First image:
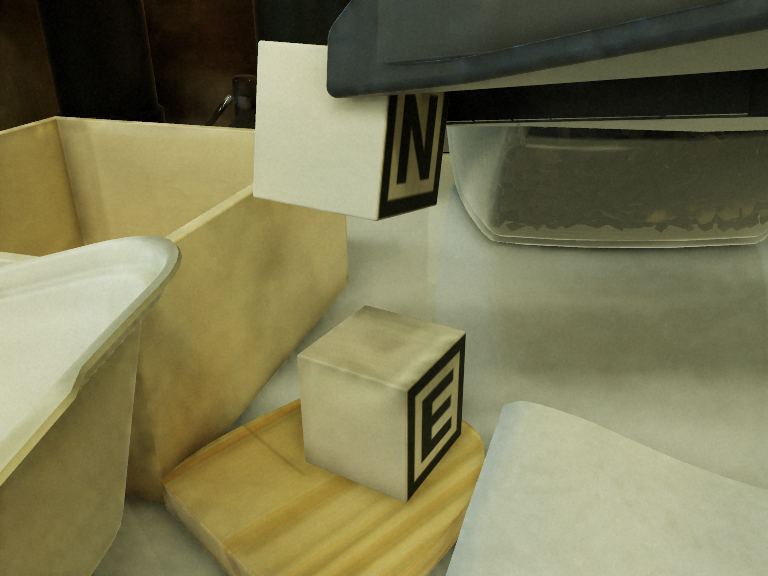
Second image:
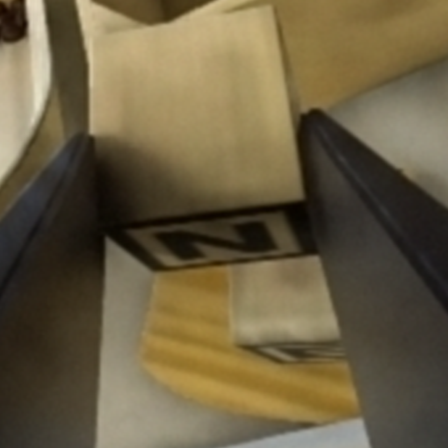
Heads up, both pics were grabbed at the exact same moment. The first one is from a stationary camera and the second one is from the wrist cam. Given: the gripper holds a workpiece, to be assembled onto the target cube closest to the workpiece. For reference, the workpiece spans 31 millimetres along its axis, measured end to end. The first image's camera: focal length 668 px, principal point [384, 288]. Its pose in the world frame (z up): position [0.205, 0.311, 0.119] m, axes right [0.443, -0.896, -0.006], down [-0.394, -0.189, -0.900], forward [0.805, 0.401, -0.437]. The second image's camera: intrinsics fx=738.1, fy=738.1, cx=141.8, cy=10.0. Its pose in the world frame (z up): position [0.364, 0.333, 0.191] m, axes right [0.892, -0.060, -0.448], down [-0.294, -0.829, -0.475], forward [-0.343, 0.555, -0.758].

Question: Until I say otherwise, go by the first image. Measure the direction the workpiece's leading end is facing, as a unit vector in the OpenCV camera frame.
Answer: [-0.10, 0.95, 0.29]

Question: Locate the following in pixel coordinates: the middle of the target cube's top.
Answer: [383, 341]

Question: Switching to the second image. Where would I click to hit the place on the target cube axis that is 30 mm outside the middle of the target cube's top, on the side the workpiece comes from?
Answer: [243, 227]

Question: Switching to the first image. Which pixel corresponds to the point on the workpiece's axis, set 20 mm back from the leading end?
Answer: [356, 106]

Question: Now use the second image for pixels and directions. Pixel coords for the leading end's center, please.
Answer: [227, 178]

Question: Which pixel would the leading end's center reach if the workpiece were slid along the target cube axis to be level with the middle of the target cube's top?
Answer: [284, 226]

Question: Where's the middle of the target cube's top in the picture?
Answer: [294, 264]

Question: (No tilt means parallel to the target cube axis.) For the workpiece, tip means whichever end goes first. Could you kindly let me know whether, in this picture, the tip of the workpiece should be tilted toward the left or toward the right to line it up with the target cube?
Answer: The tip should be tilted toward the right.

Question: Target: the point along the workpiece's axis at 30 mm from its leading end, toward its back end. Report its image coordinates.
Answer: [190, 110]

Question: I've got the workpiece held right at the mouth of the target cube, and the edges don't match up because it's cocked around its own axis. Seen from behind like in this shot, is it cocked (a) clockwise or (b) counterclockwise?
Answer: b

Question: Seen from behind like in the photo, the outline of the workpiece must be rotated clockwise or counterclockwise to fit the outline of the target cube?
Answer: clockwise

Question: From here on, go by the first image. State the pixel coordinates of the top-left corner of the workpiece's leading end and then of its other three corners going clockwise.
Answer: [251, 197], [326, 186], [437, 206], [377, 222]

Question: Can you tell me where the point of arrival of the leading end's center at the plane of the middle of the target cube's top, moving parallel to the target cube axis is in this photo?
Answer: [352, 335]

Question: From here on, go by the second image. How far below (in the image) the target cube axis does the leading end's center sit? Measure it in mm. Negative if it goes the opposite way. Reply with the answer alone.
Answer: -8

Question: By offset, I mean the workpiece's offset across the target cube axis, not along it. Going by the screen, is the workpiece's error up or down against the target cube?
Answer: The error is up on the screen.

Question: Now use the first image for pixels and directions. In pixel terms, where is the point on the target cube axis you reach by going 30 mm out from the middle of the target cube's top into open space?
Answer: [382, 220]

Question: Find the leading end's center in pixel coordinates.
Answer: [348, 202]

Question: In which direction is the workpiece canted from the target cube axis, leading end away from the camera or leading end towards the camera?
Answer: Towards
